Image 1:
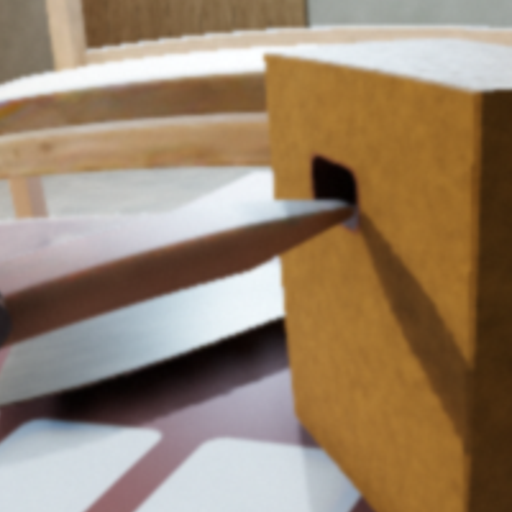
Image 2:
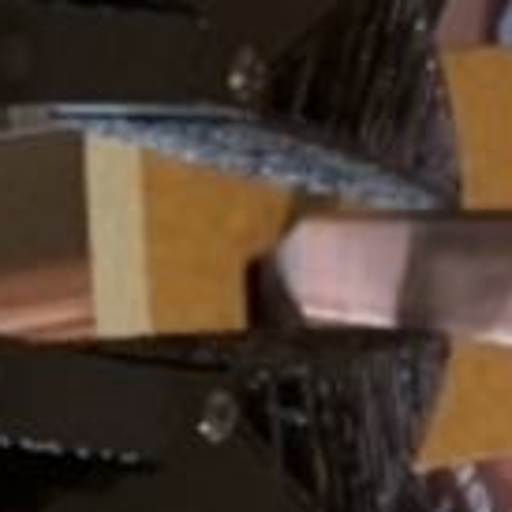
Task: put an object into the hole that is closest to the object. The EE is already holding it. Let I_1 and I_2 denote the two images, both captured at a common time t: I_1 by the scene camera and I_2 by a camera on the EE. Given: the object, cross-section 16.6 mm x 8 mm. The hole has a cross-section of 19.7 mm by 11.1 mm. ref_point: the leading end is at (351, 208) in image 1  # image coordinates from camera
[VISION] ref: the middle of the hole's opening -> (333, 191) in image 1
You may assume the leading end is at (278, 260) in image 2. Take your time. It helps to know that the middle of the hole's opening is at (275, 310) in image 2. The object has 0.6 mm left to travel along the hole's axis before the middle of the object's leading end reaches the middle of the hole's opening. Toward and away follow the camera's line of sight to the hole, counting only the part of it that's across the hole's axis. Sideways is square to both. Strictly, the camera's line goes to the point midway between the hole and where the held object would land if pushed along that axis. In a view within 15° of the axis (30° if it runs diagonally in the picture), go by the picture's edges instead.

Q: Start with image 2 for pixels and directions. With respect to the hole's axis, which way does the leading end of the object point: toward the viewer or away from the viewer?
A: away
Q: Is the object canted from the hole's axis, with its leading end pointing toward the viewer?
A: no
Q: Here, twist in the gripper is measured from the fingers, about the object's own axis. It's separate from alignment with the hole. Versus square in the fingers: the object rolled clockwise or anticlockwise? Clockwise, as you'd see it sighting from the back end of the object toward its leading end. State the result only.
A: anticlockwise
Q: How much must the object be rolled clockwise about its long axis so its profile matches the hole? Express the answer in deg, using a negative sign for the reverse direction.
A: -5
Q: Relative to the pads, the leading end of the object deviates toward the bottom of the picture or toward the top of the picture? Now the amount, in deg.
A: 0°
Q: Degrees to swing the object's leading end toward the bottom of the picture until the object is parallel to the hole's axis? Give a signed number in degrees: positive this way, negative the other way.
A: -4
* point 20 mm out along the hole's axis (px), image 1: (226, 212)
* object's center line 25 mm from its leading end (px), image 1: (213, 239)
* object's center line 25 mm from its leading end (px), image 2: (328, 263)
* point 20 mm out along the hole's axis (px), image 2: (315, 326)
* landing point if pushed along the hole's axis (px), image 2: (277, 260)
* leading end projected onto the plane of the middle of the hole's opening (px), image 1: (355, 207)
